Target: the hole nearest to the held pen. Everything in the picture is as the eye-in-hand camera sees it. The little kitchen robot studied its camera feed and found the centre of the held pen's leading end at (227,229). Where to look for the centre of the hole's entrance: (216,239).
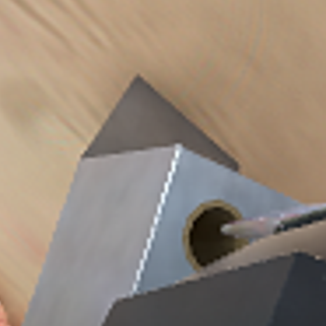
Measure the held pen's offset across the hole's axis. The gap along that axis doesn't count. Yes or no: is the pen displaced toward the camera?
No
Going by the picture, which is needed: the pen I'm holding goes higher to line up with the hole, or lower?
lower
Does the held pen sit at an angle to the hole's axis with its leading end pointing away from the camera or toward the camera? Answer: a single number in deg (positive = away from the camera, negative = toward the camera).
0
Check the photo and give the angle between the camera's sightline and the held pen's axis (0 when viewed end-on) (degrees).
34°
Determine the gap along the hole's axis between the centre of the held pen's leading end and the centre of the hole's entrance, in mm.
0.8 mm
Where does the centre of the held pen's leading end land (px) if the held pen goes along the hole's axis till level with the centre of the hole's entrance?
(224,229)
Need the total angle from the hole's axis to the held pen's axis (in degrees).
1°
